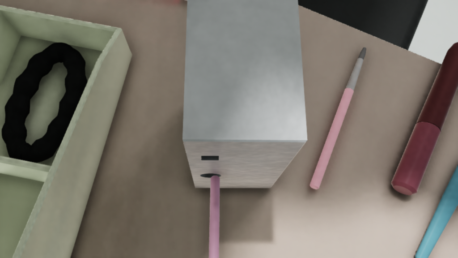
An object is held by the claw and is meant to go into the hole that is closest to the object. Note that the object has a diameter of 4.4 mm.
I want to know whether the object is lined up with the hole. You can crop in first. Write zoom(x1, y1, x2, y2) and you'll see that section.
zoom(170, 150, 270, 250)
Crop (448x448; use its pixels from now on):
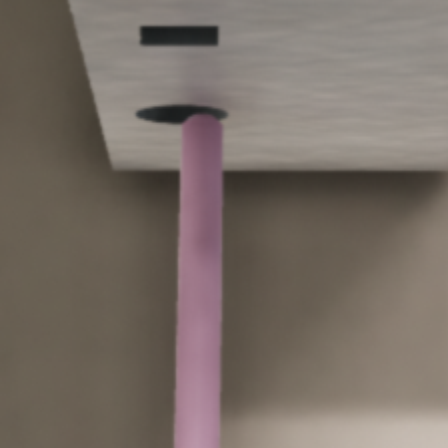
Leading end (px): (202, 118)
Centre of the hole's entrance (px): (182, 114)
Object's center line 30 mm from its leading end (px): (197, 405)
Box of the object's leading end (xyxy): [181, 110, 223, 126]
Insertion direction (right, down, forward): [0.00, -0.95, 0.31]
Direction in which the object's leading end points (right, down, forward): [0.00, -0.88, 0.48]
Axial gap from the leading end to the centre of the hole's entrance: 1.3 mm
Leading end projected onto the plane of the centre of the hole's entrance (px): (202, 106)
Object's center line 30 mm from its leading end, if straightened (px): (200, 413)
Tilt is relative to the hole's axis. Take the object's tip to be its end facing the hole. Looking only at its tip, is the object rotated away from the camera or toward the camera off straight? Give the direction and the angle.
Away from the camera, 10.2°
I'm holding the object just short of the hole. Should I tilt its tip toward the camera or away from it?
Toward the camera.
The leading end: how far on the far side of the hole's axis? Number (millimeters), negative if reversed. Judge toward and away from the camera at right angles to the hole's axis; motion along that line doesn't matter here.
-4.3
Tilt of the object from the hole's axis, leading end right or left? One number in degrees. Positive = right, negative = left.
+0.5
